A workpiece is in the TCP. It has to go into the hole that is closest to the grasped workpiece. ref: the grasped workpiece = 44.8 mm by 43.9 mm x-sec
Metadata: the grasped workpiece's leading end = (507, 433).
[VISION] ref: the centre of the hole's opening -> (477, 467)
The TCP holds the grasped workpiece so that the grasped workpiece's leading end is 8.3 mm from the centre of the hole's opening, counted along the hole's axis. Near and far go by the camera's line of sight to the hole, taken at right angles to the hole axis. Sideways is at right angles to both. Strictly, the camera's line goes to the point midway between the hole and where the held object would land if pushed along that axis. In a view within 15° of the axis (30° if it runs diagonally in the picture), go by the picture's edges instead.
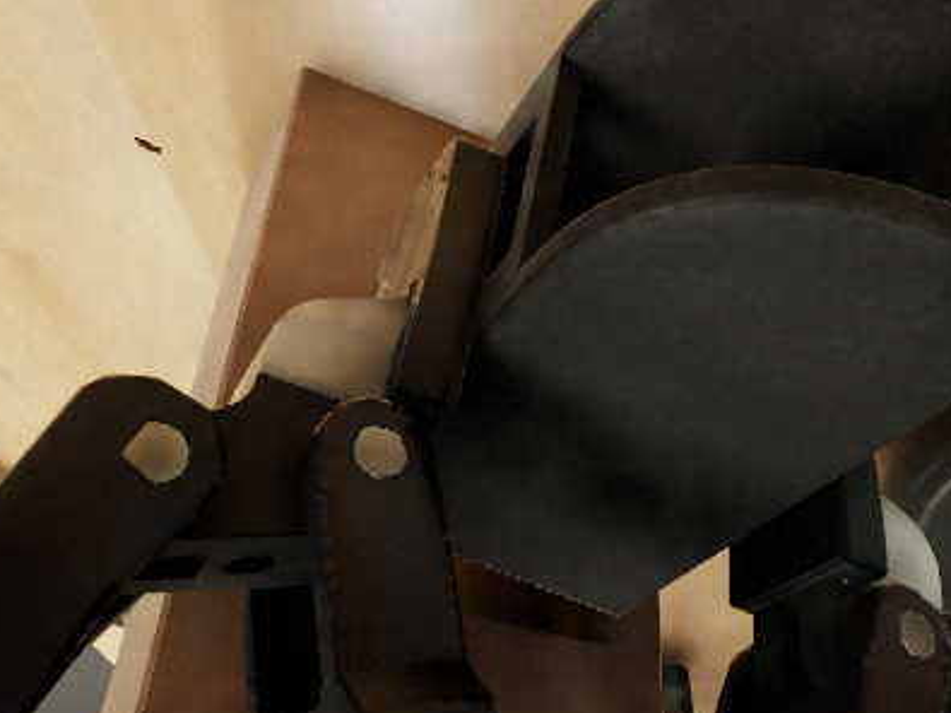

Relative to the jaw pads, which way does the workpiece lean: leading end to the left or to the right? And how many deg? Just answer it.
0°
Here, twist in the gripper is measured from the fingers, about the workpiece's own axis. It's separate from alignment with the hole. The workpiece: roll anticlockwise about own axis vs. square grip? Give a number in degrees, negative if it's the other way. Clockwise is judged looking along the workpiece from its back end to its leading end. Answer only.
-4
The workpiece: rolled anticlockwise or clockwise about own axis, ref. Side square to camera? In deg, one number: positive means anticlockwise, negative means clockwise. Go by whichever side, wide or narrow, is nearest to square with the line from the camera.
28
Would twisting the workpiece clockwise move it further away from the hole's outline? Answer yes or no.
Yes
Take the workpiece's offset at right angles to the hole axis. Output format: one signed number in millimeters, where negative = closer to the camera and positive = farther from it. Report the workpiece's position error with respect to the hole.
2.0
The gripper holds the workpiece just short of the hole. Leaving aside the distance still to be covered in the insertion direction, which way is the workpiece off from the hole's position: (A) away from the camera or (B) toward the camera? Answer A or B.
A
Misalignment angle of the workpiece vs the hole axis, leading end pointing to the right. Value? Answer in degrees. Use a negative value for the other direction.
-1
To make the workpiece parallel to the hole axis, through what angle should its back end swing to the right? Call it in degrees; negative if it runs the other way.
-1
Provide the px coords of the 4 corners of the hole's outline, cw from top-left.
(355, 299), (607, 382), (610, 648), (306, 577)
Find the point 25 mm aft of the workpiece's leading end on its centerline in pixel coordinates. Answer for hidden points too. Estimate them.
(593, 348)
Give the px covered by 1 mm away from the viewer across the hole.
5.3
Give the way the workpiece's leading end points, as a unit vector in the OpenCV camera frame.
[-0.48, 0.53, 0.70]
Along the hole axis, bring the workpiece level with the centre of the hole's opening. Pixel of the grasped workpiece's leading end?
(483, 458)
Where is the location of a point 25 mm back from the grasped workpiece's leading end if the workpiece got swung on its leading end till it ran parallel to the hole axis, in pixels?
(589, 346)
